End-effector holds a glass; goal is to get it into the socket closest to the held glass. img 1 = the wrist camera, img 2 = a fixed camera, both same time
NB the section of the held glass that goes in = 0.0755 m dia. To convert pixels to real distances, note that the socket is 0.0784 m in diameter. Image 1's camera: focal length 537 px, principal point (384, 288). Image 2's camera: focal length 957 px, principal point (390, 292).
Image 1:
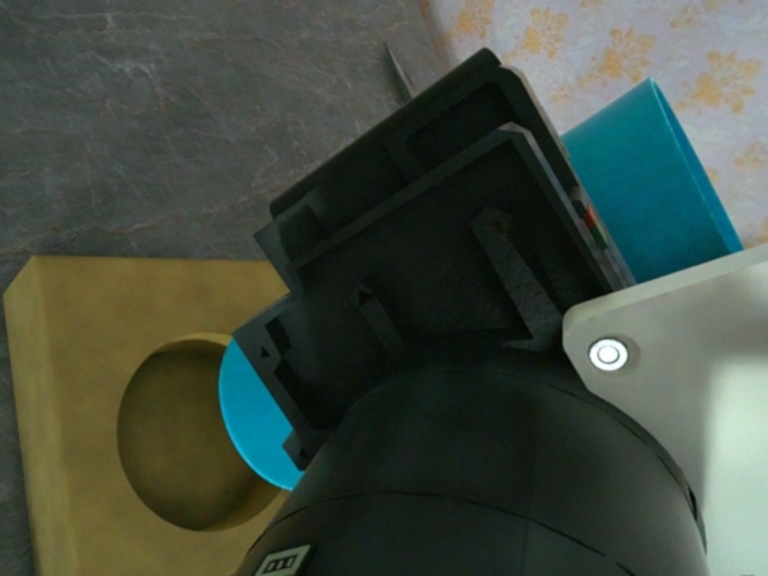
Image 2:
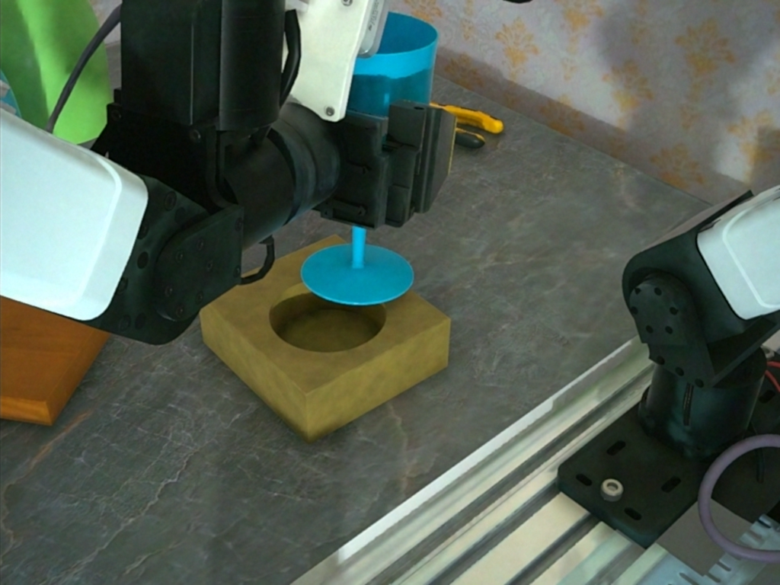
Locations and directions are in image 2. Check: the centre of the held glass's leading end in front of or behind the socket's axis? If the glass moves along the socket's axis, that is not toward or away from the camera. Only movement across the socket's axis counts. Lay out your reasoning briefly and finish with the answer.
Image 2: leading end at (357, 273), socket at (328, 313)
Image 1: leading end at (296, 396), socket at (218, 425)
Let g be the gap along the axis, d the offset away from image 2's camera, and s the offset to the right in image 2
s ≈ 20.2 mm
In image 2 it looks 25.9 mm out along the axis: 0.78 g + 0.63 d - 0.01 s = 25.9
In image 1 it looks -0.7 mm across the axis (down is positive): -0.74 d + 0.67 s = -0.7
Solving: g = 17.9 mm, d = 19.2 mm
So: behind
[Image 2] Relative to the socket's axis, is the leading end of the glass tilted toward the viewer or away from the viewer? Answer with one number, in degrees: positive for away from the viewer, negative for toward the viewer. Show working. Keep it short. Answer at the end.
If it were straight, the glass would be seen about 53° from end-on
It's seen about 58° from end-on
Its tail end leans 58 - 53 = 5° away from the viewer, so its leading end points toward the viewer
So: -5
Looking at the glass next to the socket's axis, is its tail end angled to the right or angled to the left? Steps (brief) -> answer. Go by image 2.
Leading end at (357, 273)
50 mm back along its center line: (360, 208)
If it were straight, that would be at (356, 211)
The difference has a component of 3.7 px to the right
At about 1.56 px/mm, that's 3.7 / 1.56 = 2.4 mm
Its tail end leans asin(2.4 / 50) = 3° that way, so its leading end points to the left
So: right
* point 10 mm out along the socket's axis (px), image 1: (230, 421)
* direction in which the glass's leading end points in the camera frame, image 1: [-0.74, 0.37, 0.56]
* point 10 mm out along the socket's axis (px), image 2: (327, 301)
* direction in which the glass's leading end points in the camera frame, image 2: [-0.06, 0.84, 0.54]
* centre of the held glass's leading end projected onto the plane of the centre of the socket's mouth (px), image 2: (357, 295)
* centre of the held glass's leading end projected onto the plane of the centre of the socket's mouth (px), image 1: (272, 405)
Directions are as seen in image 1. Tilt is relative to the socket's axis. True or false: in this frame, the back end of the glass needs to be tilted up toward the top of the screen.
False
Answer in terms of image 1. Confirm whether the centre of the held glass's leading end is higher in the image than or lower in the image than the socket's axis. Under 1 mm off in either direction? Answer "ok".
ok
